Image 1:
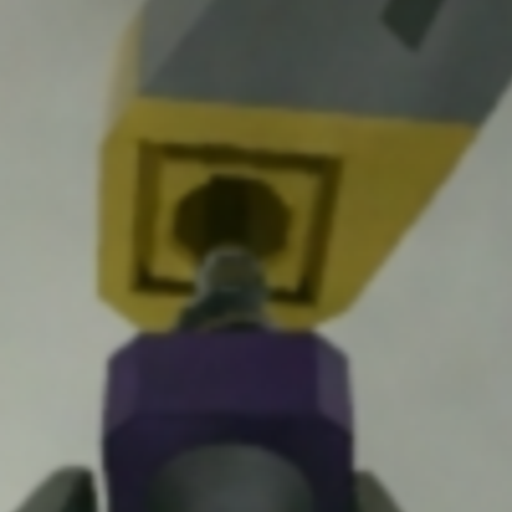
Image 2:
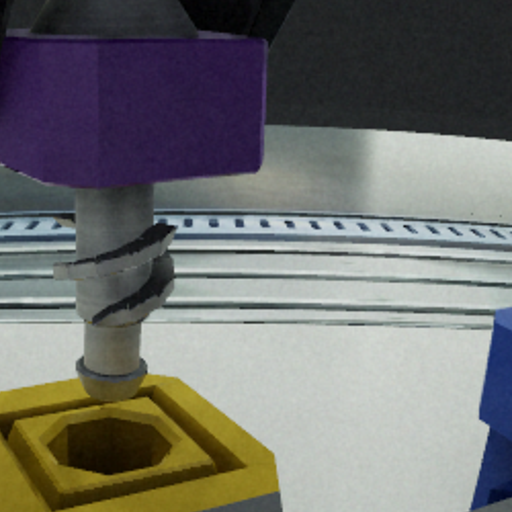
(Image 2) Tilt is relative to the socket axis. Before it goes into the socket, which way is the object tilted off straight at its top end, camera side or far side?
Camera side
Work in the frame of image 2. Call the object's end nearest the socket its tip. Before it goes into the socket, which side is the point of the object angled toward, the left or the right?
It's angled toward the left.
